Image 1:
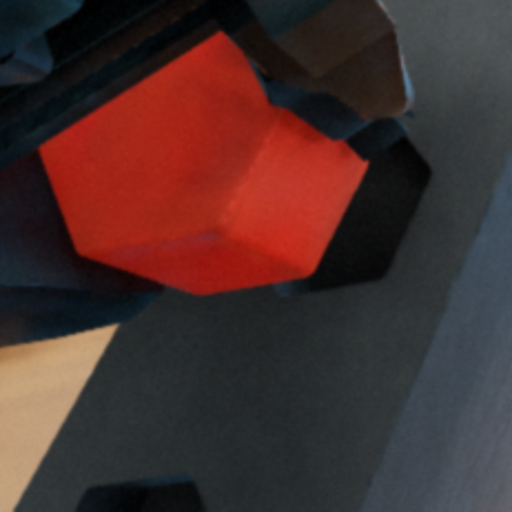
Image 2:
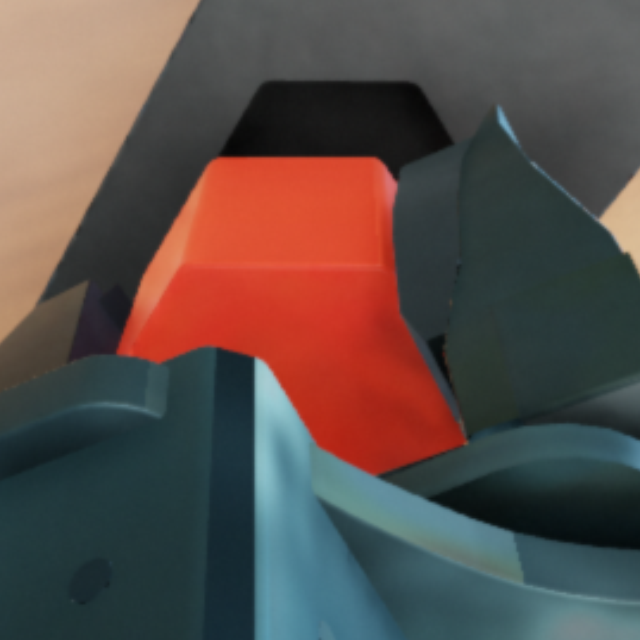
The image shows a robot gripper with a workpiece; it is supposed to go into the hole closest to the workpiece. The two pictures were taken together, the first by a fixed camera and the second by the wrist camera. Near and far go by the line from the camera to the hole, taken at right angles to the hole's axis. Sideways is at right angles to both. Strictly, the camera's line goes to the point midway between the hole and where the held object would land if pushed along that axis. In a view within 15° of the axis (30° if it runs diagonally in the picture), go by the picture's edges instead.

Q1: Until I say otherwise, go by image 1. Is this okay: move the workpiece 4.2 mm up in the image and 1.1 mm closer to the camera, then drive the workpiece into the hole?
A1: No. Swing the workpiece's rear end 3° farther from the camera, pivoting on its leading end. Then make that move, and slide it straight in.
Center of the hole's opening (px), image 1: x=332, y=193
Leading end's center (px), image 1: x=260, y=182
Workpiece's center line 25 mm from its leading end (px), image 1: x=168, y=124
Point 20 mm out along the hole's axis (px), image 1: x=272, y=155
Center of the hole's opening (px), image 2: x=339, y=203
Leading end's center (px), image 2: x=298, y=283
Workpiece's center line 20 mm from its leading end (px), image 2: x=291, y=376
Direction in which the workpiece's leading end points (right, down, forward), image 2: [0.11, -0.46, 0.88]
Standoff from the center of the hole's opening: 17.2 mm
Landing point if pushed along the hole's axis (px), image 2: x=311, y=223
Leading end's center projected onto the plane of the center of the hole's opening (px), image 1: x=314, y=212
